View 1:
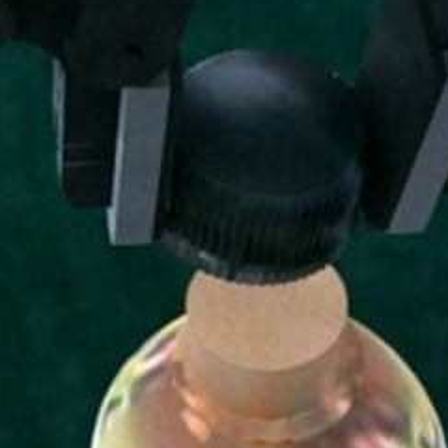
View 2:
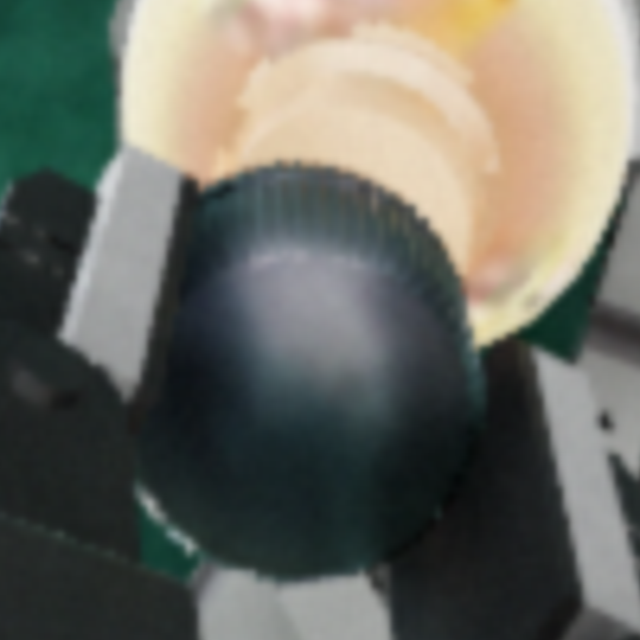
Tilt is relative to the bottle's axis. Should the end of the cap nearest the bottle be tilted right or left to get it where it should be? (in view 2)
right
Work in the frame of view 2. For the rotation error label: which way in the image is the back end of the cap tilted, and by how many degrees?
Right, 7.8°
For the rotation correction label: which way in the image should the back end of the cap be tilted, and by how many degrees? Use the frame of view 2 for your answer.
Left, 7.8°
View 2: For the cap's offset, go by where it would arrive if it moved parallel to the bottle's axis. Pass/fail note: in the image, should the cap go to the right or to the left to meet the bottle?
To the right
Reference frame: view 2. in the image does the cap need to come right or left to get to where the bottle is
right
